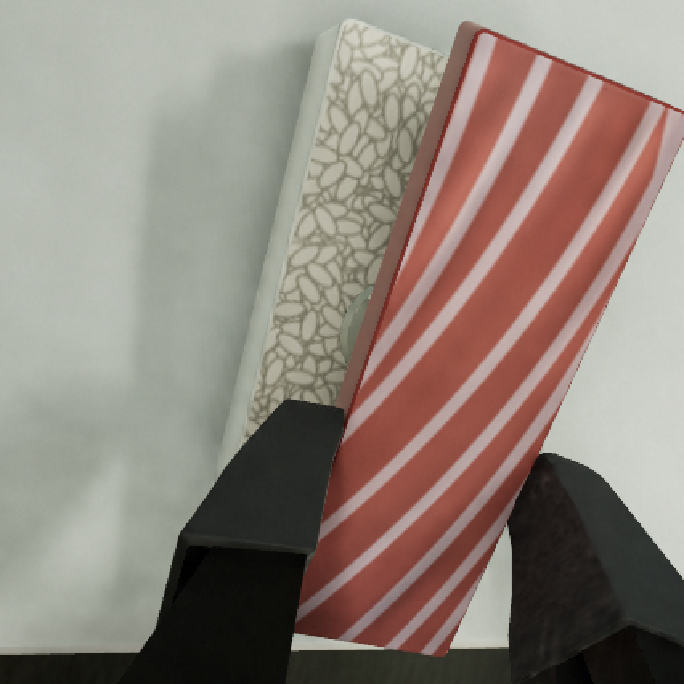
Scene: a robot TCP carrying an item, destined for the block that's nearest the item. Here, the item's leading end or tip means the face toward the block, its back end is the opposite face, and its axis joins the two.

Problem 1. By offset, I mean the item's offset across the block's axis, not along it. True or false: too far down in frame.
True
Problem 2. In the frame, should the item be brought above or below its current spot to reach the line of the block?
Above
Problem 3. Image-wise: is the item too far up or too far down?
Too far down
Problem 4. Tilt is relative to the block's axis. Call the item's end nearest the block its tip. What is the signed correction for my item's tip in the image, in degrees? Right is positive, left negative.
-6°
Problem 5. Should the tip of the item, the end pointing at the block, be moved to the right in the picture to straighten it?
No
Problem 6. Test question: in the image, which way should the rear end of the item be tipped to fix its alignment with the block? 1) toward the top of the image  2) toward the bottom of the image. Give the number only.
1
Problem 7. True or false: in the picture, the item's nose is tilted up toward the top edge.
True
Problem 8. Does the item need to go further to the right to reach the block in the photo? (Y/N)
N
